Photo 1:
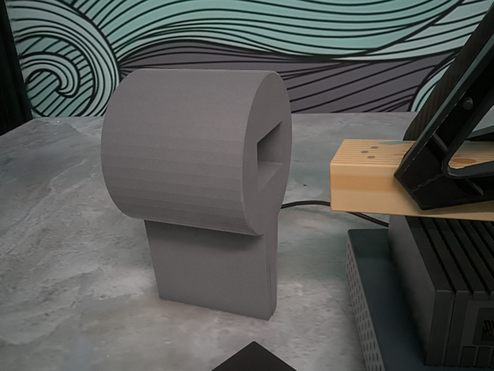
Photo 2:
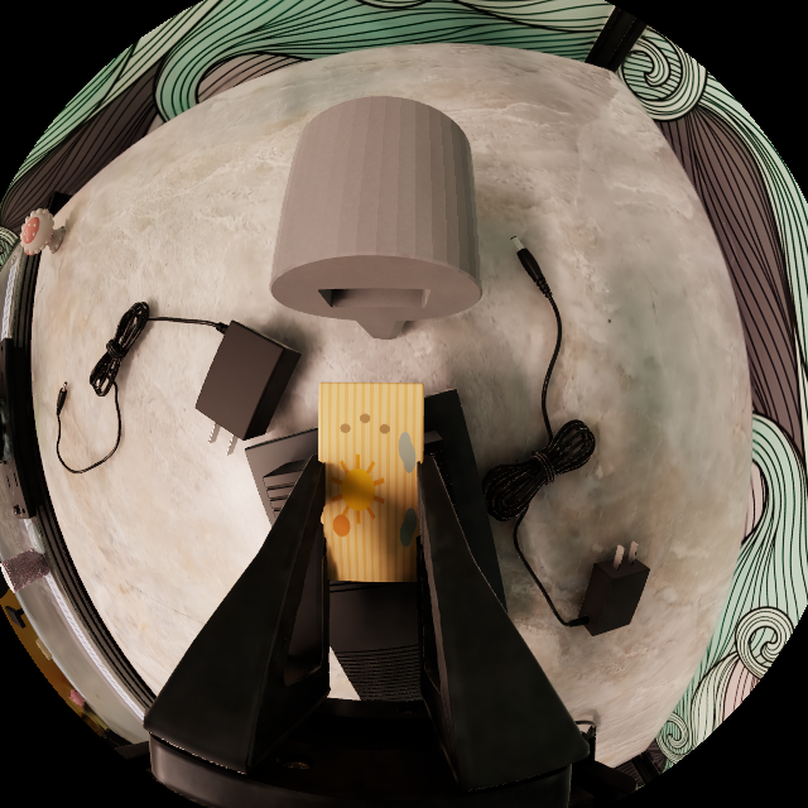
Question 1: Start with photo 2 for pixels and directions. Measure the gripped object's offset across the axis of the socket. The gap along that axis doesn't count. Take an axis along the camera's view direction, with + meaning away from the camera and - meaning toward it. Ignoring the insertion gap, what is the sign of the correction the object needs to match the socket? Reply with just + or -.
-
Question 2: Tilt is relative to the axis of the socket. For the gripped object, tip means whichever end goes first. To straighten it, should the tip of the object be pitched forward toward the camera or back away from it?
The tip should be pitched forward toward the camera.
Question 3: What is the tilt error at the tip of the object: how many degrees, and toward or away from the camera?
3.2° away from the camera
